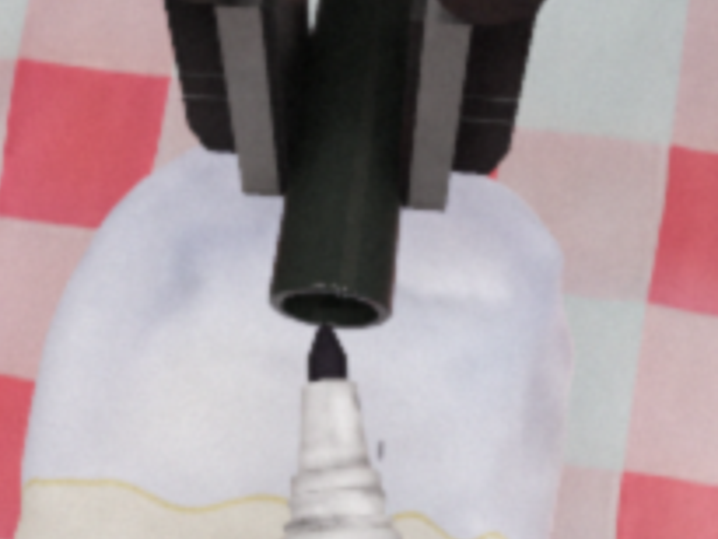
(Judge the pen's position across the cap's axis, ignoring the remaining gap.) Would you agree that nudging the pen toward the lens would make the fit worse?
Yes
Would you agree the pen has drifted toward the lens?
Yes
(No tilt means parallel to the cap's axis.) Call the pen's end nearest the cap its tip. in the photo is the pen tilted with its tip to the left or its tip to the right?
left
